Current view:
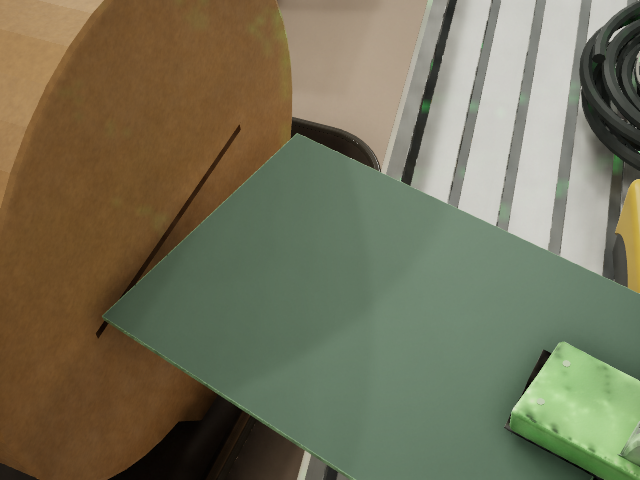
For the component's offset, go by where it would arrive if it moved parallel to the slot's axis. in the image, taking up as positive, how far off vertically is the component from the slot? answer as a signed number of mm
+3.6 mm
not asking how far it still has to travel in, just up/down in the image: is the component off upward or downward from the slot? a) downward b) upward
b
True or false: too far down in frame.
False
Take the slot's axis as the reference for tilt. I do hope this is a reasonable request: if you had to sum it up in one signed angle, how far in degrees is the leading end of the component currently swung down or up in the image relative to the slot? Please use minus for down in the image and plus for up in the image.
+10°
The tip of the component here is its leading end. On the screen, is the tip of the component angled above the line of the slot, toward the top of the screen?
Yes
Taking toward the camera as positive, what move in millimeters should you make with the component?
-4.6 mm
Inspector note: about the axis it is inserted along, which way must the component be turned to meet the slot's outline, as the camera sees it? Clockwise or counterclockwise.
counterclockwise
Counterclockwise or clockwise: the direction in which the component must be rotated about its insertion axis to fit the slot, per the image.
counterclockwise
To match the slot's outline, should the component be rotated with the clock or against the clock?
against
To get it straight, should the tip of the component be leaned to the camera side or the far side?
Lean it 8° to the camera side.
